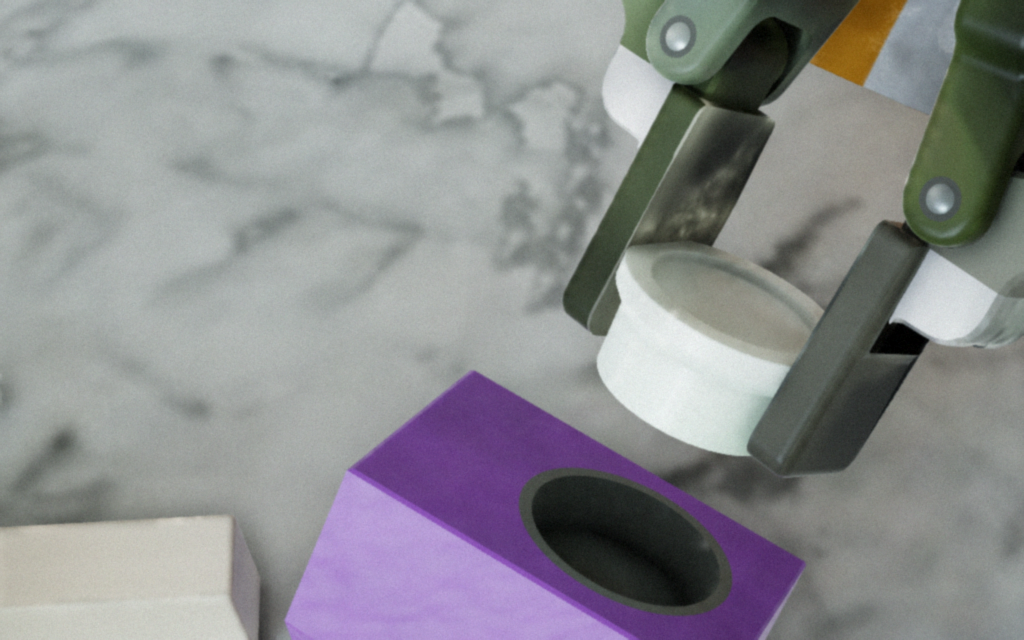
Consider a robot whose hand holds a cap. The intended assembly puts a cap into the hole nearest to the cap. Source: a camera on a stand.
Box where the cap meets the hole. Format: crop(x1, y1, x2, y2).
crop(350, 90, 900, 640)
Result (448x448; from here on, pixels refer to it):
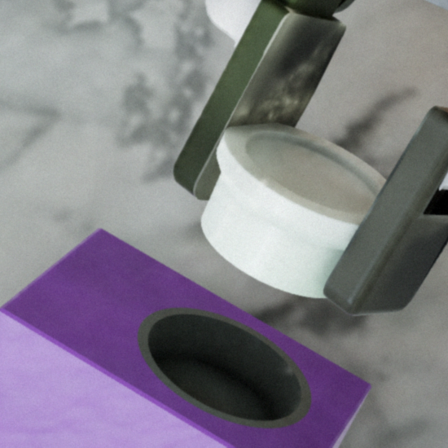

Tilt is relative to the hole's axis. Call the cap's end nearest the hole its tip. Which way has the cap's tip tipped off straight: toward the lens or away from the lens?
Toward the lens, by 2.1°.

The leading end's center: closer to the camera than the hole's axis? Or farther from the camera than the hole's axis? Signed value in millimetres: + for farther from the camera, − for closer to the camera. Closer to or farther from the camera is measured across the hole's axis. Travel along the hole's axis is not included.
5.4

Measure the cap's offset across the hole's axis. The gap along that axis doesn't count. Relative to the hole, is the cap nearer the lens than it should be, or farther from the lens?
Farther

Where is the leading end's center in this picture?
(275, 250)

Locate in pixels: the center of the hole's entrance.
(225, 365)

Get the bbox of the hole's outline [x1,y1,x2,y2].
[148, 314, 300, 420]

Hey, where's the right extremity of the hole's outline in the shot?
(299, 403)

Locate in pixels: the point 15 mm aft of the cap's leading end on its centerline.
(310, 180)

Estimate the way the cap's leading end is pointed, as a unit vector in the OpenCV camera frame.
[-0.37, 0.84, 0.41]

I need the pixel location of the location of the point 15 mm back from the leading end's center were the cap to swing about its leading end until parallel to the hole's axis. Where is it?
(309, 181)

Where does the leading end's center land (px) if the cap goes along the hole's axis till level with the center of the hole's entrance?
(226, 349)
